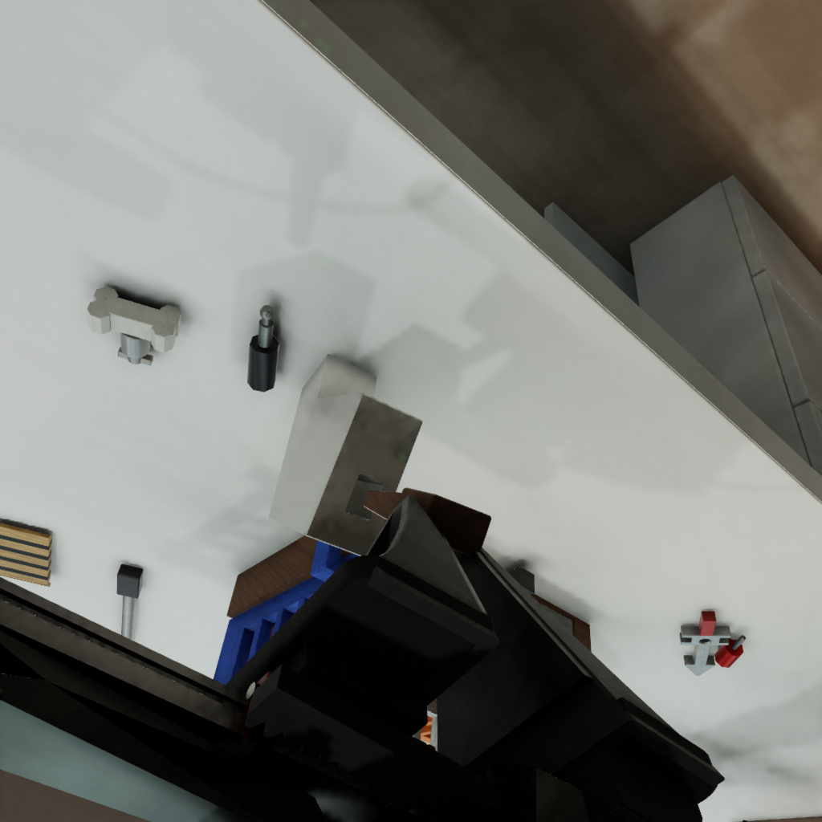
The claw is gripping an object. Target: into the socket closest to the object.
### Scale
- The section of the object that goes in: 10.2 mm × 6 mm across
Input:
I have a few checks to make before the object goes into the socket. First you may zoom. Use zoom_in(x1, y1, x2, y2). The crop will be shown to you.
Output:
zoom_in(310, 420, 430, 540)
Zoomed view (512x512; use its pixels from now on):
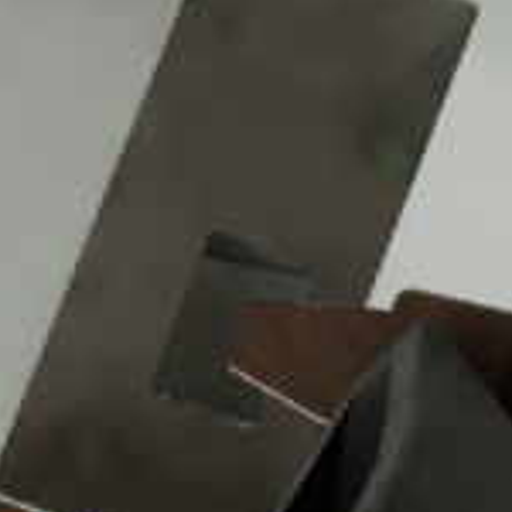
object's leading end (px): (269, 344)
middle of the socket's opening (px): (232, 330)
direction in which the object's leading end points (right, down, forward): [-0.39, 0.00, 0.92]
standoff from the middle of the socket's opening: 18.4 mm
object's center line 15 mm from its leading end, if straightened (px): (341, 363)
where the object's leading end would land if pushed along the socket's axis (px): (191, 324)
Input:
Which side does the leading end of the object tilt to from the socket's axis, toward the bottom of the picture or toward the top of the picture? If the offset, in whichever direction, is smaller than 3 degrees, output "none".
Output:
none
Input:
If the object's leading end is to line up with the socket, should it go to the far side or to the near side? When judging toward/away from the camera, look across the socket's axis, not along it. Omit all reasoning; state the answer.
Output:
far side
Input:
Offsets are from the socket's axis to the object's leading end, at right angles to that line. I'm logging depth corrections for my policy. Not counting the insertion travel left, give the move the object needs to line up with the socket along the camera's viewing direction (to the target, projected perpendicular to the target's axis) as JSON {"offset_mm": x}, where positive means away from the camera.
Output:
{"offset_mm": 3.5}
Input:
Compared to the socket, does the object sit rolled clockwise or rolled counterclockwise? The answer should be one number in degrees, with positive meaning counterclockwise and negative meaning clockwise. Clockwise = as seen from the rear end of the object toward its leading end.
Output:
1.5
